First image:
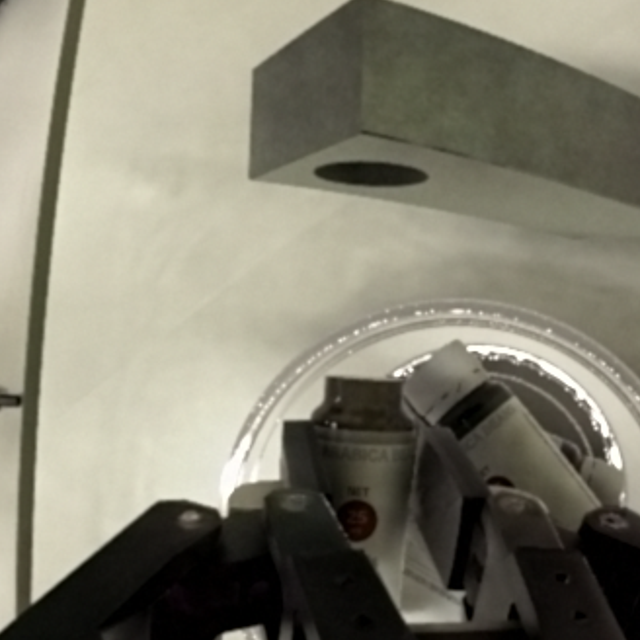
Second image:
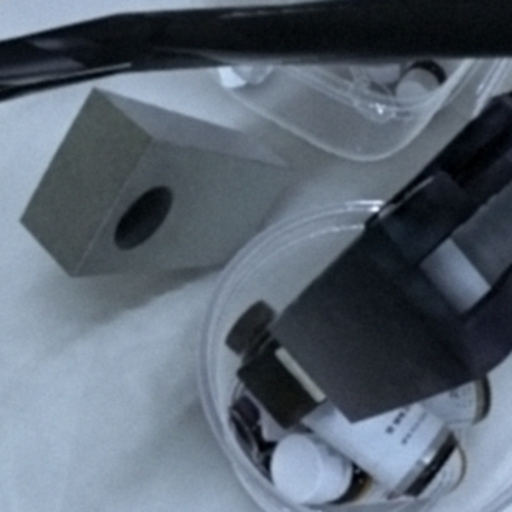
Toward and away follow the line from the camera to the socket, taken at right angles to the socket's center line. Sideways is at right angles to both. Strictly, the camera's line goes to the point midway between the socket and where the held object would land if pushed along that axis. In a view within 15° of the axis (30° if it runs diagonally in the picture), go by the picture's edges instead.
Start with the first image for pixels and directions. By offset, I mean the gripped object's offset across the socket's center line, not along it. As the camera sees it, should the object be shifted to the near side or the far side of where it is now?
the near side

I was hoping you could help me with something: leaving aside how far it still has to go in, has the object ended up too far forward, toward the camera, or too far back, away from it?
back

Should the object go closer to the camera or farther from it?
Closer
